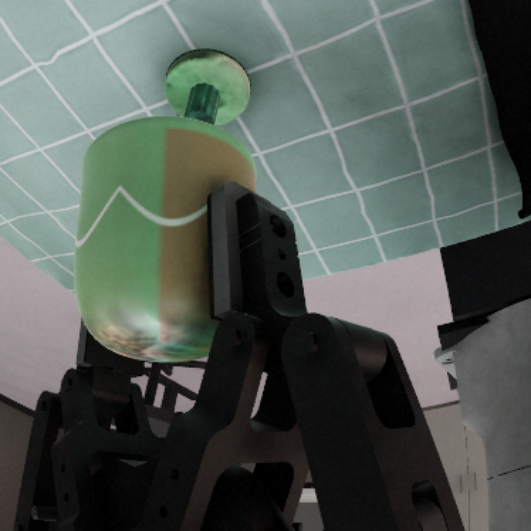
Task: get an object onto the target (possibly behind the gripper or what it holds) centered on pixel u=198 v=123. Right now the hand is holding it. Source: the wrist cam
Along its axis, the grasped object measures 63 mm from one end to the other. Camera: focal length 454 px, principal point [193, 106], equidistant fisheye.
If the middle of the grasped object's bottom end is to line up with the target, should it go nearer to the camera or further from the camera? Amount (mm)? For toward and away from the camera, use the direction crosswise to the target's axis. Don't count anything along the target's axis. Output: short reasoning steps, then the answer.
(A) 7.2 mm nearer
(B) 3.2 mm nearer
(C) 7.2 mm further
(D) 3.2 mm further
Leading end at [168, 176], target at [198, 123]
Gap along the axis ≈ 34.8 mm
Pushed straight on, it lands at [186, 114]
Its miss has a component of 5.9 px nearer to the camera
Scale that way ≈ 1.87 px/mm
Offset = 5.9 / 1.87 = 3.2 mm
So: D
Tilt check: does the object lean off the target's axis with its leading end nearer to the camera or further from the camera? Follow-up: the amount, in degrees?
3° nearer
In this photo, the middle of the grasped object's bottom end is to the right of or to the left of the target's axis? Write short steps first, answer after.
Leading end at [168, 176], target at [198, 123]
Gap along the axis ≈ 34.8 mm
Pushed straight on, it lands at [186, 114]
Its miss has a component of 14.0 px to the left
Scale that way ≈ 2.46 px/mm
Offset = 14.0 / 2.46 = 5.7 mm
So: left
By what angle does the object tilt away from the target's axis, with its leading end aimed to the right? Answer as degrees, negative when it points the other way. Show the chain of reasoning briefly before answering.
Leading end at [168, 176]
50 mm back along its center line: [164, 312]
If it were straight, that would be at [133, 303]
The difference has a component of 31.9 px to the right
At about 3.56 px/mm, that's 31.9 / 3.56 = 9.0 mm
Its tail end leans asin(9.0 / 50) = 10° that way, so its leading end points to the left
So: -10
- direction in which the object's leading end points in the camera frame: [-0.01, -0.68, 0.73]
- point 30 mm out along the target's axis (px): [185, 176]
